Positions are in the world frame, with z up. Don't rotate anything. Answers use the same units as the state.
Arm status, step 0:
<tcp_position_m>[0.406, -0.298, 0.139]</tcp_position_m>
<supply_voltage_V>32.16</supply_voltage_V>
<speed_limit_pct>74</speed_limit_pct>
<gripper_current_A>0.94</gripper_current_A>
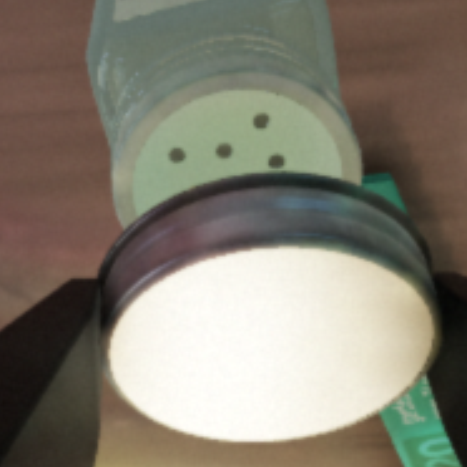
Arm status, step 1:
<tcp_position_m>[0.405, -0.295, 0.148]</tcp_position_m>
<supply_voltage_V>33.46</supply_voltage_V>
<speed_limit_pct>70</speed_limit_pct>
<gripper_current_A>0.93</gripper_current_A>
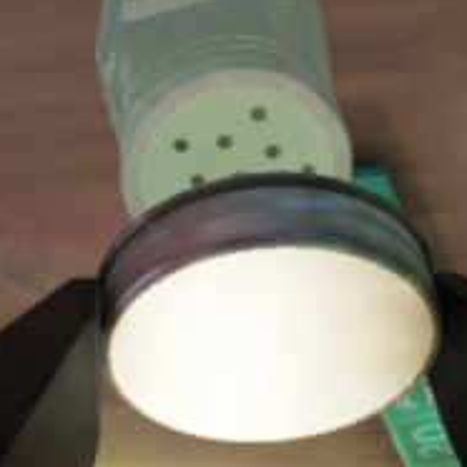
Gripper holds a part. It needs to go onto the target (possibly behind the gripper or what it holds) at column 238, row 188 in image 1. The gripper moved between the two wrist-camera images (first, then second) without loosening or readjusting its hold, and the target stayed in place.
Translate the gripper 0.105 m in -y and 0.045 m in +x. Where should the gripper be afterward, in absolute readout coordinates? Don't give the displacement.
[0.450, -0.400, 0.148]
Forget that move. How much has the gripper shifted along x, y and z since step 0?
[-0.001, 0.003, 0.009]
